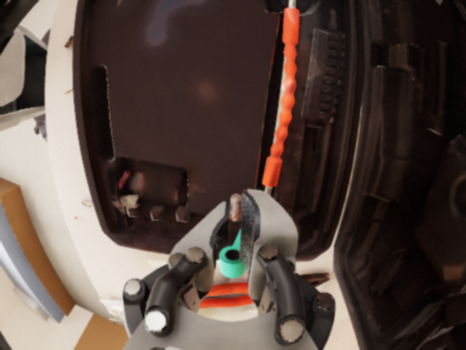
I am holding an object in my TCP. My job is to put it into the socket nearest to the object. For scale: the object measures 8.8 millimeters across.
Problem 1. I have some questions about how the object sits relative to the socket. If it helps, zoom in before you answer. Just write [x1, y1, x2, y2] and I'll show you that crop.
[160, 170, 280, 290]
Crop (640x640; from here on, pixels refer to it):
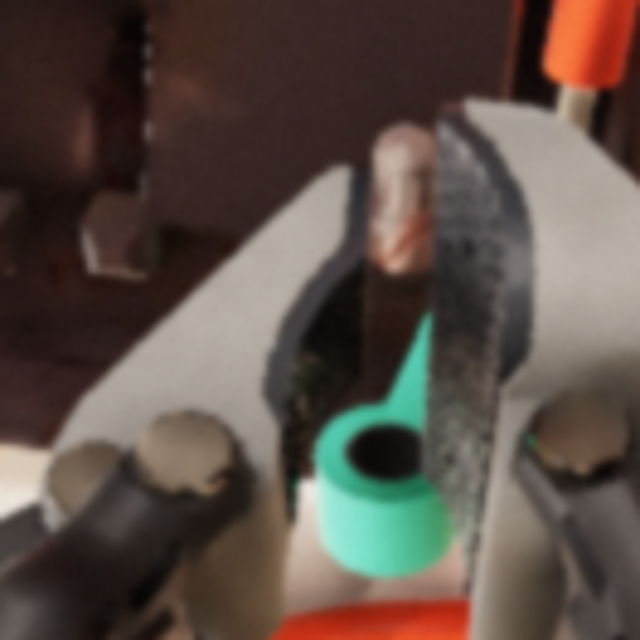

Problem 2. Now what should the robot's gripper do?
Tilt the object's tail end 20 degrees further from the camera, pivoting on its leading end. Move the object 2 mm to the left and 2 mm nearer to the camera. Then guide it straight in.

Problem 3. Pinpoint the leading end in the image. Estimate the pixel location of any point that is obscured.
(404, 251)

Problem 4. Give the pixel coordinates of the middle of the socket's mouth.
(388, 451)

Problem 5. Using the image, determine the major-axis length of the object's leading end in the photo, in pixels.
71 px

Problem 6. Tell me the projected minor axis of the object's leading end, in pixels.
56 px

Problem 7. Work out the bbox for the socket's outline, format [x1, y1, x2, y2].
[348, 425, 427, 479]

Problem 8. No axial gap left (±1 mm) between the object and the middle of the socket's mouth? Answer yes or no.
no

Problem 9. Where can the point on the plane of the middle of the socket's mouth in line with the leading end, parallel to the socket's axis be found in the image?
(402, 443)
